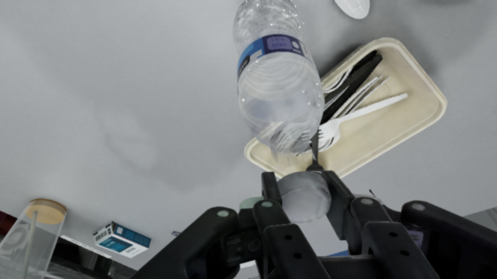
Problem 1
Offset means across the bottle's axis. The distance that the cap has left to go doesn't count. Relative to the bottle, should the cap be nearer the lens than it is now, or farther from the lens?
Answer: Nearer

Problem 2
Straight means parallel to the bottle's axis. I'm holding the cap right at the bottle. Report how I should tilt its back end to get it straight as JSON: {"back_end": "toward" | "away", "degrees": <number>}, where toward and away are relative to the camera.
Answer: {"back_end": "away", "degrees": 4.8}

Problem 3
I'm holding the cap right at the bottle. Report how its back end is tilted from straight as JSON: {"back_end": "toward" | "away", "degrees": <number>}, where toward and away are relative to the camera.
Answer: {"back_end": "toward", "degrees": 4.8}
